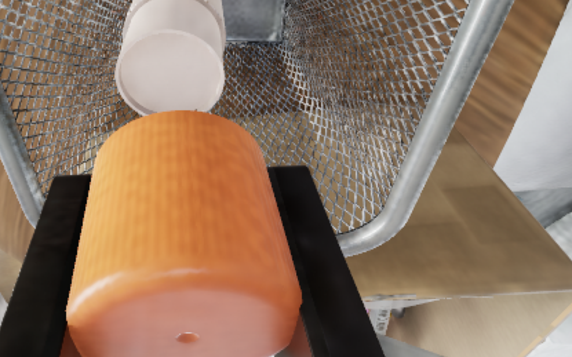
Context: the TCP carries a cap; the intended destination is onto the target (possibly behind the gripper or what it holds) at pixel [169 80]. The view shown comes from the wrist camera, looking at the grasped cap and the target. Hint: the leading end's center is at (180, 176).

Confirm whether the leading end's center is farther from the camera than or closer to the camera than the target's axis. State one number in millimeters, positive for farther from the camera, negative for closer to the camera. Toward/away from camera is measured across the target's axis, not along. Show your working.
Leading end at (180, 176), target at (169, 80)
Gap along the axis ≈ 26.6 mm
Pushed straight on, it lands at (184, 87)
Its miss has a component of 6.1 px farther from the camera
Scale that way ≈ 3.83 px/mm
Offset = 6.1 / 3.83 = 1.6 mm
Final answer: 1.6
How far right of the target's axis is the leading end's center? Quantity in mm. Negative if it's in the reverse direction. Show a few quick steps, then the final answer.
Leading end at (180, 176), target at (169, 80)
Gap along the axis ≈ 26.6 mm
Pushed straight on, it lands at (184, 87)
Its miss has a component of 15.6 px right
Scale that way ≈ 4.54 px/mm
Offset = 15.6 / 4.54 = 3.4 mm
Final answer: 3.4
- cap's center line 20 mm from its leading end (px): (185, 299)
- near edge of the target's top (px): (173, 29)
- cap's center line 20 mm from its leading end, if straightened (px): (173, 298)
